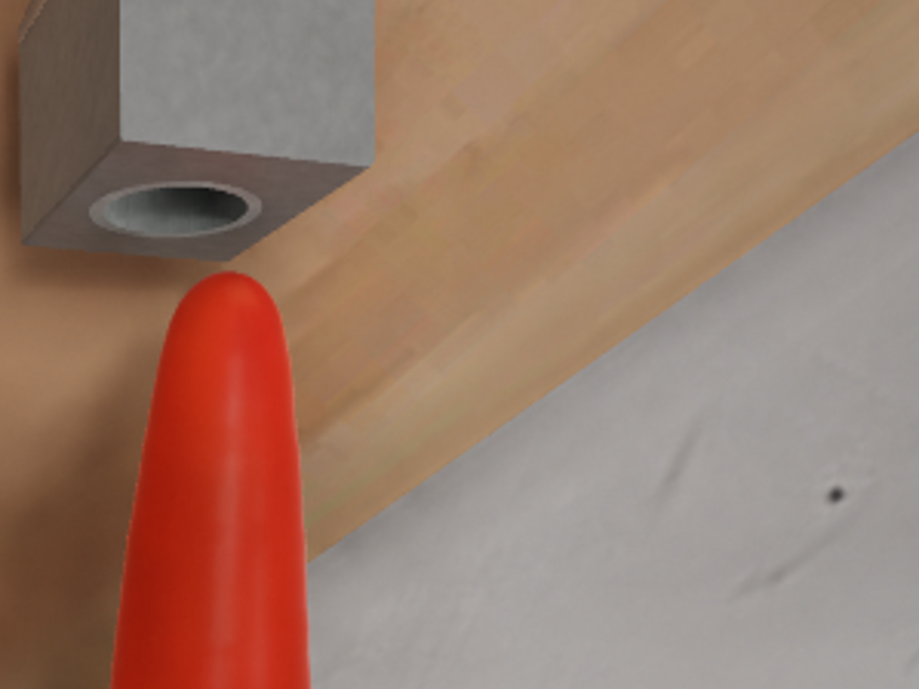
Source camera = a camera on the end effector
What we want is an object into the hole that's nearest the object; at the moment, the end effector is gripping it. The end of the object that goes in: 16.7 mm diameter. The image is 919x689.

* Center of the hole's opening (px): (175, 211)
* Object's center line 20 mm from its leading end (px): (224, 425)
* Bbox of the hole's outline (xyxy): [103, 186, 248, 233]
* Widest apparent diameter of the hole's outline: 145 px
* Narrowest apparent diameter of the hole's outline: 47 px
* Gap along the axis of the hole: 8.5 mm
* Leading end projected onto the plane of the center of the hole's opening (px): (227, 206)
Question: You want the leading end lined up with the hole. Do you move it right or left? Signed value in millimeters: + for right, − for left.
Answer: -6.8
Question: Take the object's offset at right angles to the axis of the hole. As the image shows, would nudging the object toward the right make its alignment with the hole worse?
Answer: Yes
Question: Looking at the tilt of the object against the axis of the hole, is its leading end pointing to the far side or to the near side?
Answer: Near side
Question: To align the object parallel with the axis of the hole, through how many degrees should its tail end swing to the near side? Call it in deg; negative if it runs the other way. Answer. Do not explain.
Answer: 11.3
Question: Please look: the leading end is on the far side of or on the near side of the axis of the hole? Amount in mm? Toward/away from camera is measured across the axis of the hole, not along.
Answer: 1.0 mm to the near side
